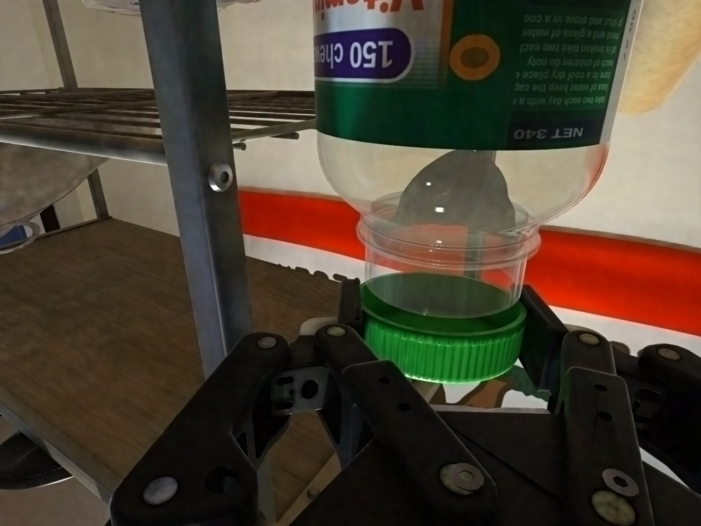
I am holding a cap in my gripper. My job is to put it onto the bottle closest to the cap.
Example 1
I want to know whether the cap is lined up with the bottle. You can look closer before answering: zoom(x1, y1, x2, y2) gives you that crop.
zoom(300, 190, 550, 440)
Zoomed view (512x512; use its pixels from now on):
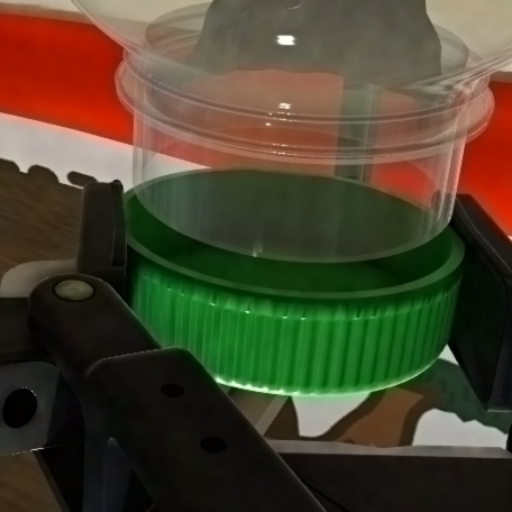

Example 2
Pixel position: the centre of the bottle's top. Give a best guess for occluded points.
(287, 184)

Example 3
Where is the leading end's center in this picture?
(282, 220)

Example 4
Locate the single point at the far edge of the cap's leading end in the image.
(287, 168)

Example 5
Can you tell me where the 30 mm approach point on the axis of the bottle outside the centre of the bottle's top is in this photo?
(274, 339)

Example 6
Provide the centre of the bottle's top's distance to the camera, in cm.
14.9 cm

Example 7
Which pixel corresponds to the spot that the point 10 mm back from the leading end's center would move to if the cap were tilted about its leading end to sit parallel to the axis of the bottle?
(278, 271)

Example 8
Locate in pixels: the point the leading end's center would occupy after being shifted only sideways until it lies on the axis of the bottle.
(283, 238)

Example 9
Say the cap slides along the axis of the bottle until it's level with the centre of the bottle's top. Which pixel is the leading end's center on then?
(287, 168)

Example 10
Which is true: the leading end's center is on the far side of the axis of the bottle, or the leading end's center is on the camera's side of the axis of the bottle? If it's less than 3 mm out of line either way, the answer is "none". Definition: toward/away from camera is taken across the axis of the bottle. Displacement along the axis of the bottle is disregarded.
far side

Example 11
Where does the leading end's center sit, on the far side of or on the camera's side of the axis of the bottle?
far side

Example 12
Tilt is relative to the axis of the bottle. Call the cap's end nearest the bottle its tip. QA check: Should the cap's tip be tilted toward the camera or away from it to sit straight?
The tip should be tilted 7° toward the camera.

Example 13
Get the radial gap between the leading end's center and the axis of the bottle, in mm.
6

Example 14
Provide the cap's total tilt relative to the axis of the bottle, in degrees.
7
